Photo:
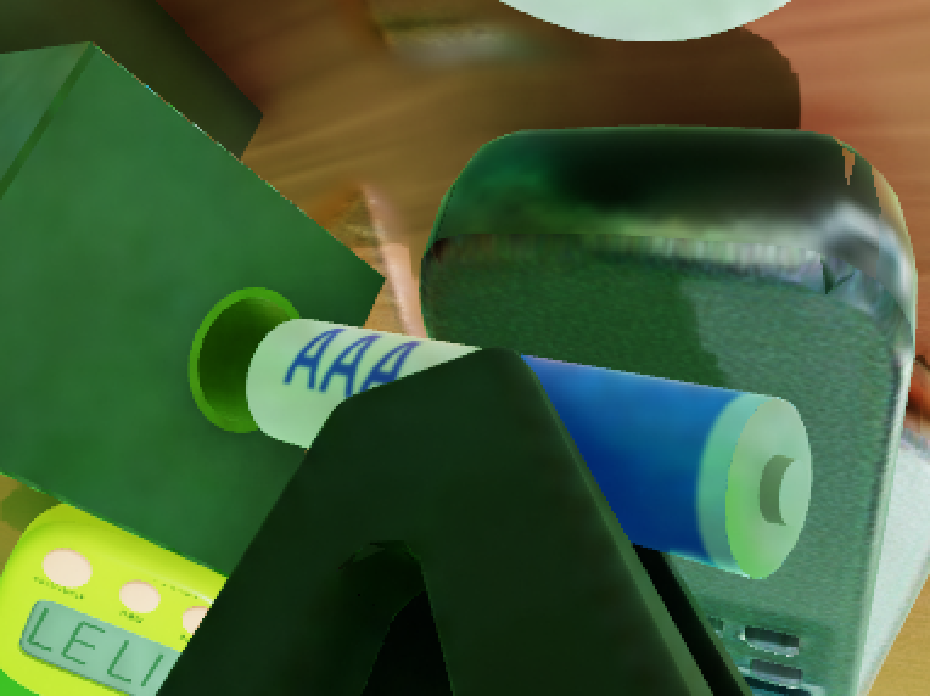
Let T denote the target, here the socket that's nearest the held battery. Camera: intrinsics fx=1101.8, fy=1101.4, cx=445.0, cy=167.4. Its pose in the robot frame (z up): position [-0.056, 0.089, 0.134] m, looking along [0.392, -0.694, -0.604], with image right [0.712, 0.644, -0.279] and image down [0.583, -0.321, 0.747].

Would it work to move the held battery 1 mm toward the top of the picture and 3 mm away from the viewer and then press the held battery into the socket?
Yes. It's already straight, so go ahead.
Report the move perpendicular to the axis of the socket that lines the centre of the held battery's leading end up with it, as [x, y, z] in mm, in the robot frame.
[2.2, -0.2, -1.7]
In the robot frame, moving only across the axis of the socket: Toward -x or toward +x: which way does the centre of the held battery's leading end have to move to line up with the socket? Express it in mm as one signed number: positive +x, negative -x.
2
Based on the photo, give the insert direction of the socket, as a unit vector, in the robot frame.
[-0.25, -0.94, -0.23]
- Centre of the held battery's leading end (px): (292, 378)
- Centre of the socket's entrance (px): (250, 359)
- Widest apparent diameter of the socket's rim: 127 px
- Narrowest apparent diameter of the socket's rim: 99 px
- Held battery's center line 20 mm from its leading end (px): (465, 417)
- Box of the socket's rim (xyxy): [197, 297, 299, 422]
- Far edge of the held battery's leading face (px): (335, 387)
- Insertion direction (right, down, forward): [-0.72, -0.01, 0.69]
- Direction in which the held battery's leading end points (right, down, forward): [-0.73, -0.01, 0.69]
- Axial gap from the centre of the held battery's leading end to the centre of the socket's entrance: 10 mm
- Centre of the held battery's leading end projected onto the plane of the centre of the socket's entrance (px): (226, 363)
